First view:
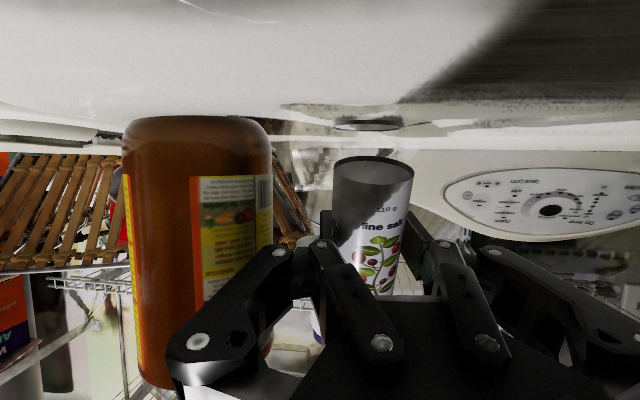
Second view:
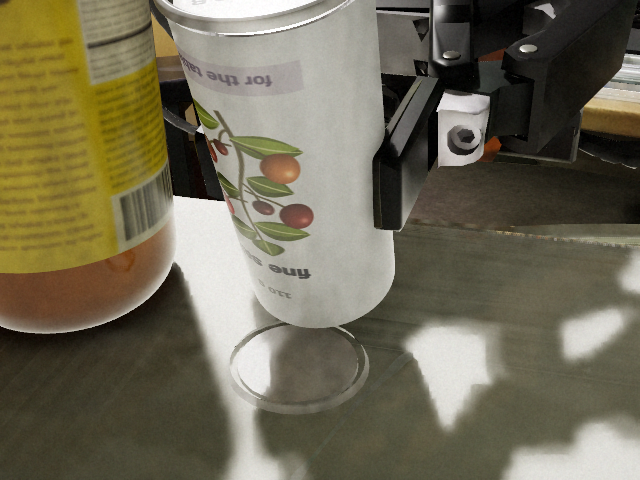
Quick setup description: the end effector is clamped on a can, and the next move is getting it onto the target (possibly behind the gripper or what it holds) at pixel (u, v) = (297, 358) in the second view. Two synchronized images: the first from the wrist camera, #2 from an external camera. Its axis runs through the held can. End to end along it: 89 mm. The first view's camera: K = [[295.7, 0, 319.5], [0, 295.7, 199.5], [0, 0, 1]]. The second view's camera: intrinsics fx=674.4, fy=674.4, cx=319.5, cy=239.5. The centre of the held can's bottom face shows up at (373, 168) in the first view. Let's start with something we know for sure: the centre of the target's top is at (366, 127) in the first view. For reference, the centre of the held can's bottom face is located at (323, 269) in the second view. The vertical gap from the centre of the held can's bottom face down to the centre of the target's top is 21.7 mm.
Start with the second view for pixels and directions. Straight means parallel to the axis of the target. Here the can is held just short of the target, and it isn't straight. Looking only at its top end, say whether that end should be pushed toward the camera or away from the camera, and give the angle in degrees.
Away from the camera, 18°
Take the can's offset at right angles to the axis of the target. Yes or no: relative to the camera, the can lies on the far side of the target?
Yes
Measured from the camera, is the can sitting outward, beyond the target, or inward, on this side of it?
Outward
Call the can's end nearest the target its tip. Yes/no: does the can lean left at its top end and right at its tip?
yes
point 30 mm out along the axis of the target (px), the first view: (363, 182)
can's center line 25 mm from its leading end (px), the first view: (368, 211)
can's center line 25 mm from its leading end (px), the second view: (310, 206)
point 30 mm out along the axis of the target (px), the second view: (294, 267)
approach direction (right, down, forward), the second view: [0.01, 0.87, 0.49]
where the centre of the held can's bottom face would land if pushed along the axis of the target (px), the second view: (323, 331)
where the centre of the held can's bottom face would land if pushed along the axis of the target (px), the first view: (375, 124)
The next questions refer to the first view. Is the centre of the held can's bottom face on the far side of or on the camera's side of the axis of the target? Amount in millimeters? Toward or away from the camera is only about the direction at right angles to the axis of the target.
14 mm to the camera's side
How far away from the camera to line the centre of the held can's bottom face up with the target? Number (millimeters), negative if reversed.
14
